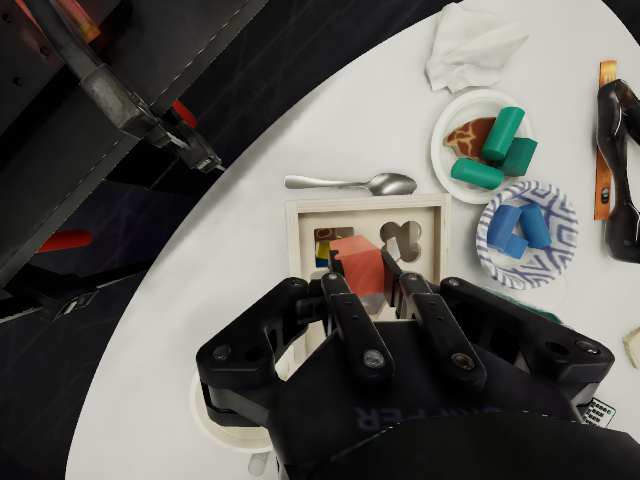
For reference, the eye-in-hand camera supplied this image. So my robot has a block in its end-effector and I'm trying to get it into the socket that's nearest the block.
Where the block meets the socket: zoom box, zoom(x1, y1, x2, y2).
zoom(300, 210, 420, 330)
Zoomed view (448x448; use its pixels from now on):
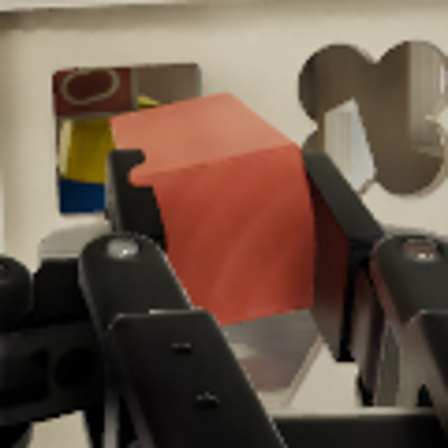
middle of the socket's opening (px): [129, 140]
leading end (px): [182, 163]
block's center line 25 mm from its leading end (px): [198, 189]
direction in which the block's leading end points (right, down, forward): [-0.01, -0.16, 0.99]
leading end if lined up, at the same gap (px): [131, 142]
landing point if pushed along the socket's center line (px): [180, 161]
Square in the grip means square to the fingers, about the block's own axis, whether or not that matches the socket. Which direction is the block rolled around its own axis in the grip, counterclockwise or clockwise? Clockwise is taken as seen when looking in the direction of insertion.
counterclockwise
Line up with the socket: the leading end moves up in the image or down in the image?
up
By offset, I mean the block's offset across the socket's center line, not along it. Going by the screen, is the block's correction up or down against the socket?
The correction is up on the screen.
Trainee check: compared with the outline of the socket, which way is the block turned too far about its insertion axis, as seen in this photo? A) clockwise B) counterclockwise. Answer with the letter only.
B
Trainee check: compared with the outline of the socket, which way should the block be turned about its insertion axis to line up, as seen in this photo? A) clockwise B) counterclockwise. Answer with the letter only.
A
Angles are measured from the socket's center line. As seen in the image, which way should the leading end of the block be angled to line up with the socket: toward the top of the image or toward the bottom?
bottom
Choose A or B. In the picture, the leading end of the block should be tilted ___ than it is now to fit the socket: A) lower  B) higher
A
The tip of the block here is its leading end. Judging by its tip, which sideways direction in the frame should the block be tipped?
Left
